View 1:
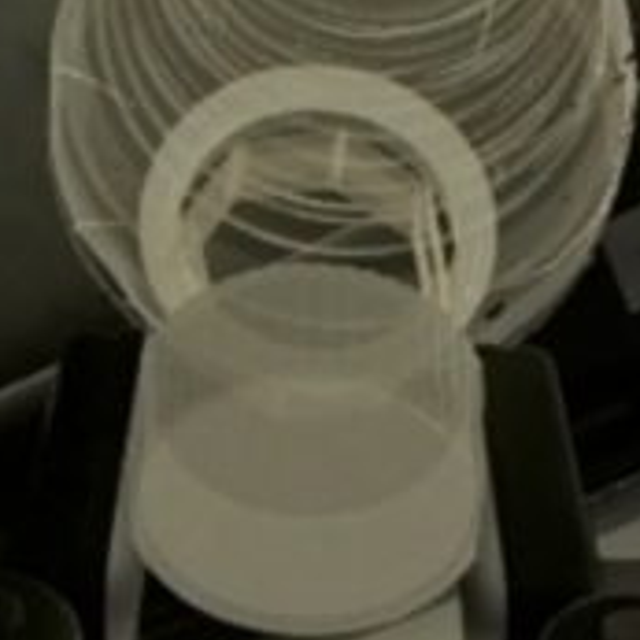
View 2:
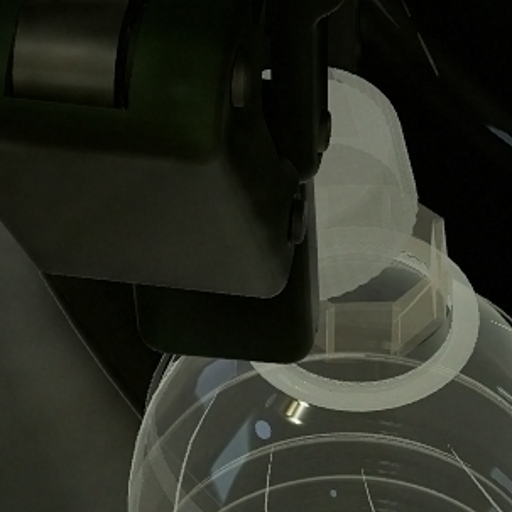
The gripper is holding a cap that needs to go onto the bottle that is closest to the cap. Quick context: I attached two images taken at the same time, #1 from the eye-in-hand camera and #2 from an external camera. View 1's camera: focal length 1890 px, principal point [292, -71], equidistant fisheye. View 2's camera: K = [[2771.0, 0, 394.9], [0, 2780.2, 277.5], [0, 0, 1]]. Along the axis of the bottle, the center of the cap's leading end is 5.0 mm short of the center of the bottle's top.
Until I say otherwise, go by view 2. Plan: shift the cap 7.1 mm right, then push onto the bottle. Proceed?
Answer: No. Tilt the cap's back end 10.2 deg right and 2.8 deg away from the camera, pivoting on its leading end. Then make that move, and guide it straight on.
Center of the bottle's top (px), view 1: [304, 300]
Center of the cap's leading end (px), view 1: [309, 404]
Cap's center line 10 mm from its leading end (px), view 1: [308, 485]
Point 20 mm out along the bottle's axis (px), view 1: [283, 422]
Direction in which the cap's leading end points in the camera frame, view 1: [0.01, -0.43, 0.90]
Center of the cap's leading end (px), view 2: [304, 216]
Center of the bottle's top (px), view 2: [359, 245]
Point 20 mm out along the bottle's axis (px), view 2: [363, 132]
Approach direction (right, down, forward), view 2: [-0.03, 0.69, 0.73]
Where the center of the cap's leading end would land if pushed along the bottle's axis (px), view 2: [304, 244]
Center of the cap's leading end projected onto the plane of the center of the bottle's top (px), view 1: [313, 374]
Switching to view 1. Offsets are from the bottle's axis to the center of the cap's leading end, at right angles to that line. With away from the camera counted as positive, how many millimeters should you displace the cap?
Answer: -6.8 mm
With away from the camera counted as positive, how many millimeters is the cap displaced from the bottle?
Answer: 6.8 mm
